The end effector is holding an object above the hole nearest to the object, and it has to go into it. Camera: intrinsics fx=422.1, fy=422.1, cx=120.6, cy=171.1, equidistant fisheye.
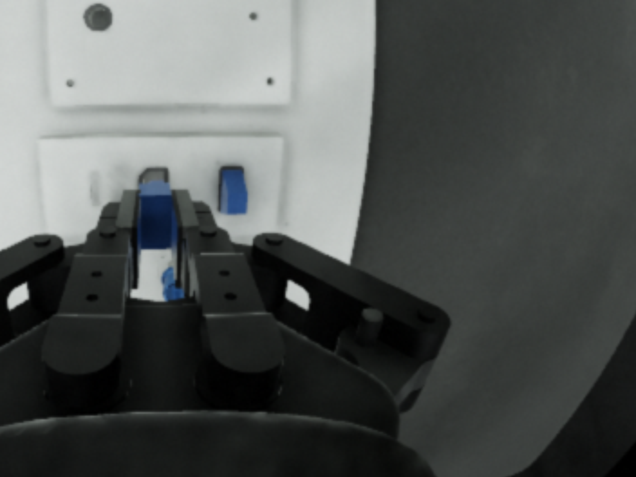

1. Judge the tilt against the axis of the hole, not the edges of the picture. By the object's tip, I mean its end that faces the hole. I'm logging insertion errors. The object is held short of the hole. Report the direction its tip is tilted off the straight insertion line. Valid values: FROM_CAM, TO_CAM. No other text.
FROM_CAM
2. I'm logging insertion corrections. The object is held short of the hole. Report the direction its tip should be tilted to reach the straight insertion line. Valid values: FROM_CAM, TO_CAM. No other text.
TO_CAM
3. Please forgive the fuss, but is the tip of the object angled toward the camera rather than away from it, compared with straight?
No
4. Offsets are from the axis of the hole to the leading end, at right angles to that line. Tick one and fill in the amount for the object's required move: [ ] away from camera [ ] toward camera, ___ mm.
Away from camera, 2.5 mm
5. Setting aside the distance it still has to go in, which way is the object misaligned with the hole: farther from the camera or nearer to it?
Nearer
